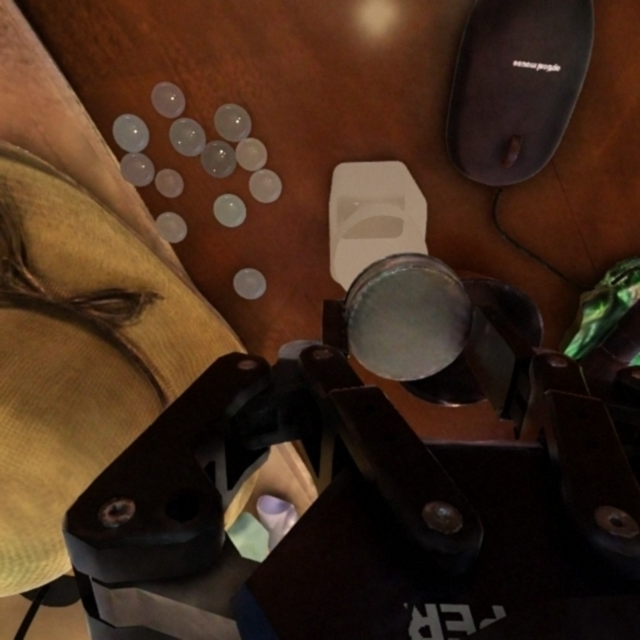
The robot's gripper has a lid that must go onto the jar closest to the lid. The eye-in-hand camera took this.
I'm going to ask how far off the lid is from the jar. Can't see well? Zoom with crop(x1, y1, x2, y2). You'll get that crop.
crop(220, 140, 500, 420)
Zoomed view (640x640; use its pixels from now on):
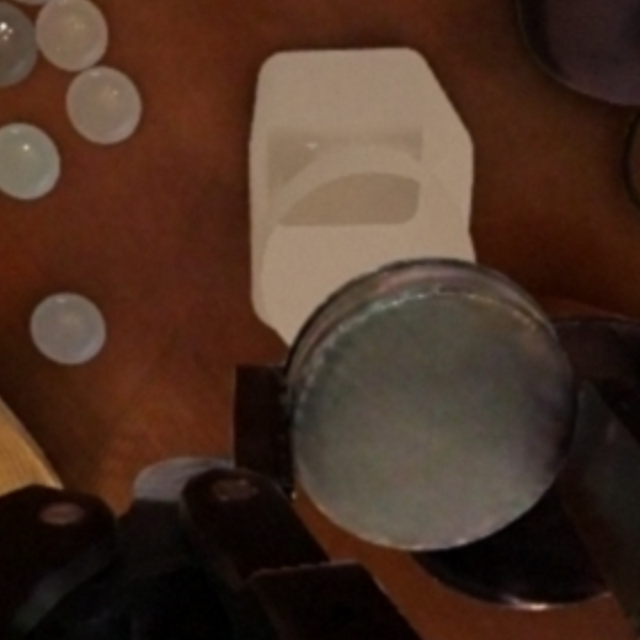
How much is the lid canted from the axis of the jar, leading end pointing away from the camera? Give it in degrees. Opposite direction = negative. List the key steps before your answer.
If it were straight, the lid would be seen about 29° from end-on
It's seen about 27° from end-on
Its tail end leans 29 - 27 = 2° toward the camera, so its leading end points away from the camera
So: +2
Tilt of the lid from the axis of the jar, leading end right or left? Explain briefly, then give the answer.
Leading end at [419, 394]
10 mm back along its center line: [431, 423]
If it were straight, that would be at [427, 426]
The difference has a component of 4.4 px right
At about 6.97 px/mm, that's 4.4 / 6.97 = 0.6 mm
Its tail end leans asin(0.6 / 10) = 3° that way, so its leading end points left
So: Left
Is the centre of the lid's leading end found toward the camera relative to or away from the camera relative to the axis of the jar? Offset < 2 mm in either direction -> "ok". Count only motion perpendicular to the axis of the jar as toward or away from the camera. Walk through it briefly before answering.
Leading end at [419, 394], jar at [367, 278]
Gap along the axis ≈ 31.7 mm
Pushed straight on, it lands at [399, 310]
Its miss has a component of 39.1 px away from the camera
Scale that way ≈ 5.19 px/mm
Offset = 39.1 / 5.19 = 7.5 mm
So: Away
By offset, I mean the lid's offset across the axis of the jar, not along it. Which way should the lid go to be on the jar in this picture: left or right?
left
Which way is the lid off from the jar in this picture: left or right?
right
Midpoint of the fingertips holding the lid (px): [421, 420]
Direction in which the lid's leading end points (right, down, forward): [-0.01, -0.43, 0.90]
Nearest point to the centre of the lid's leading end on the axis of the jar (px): [382, 357]
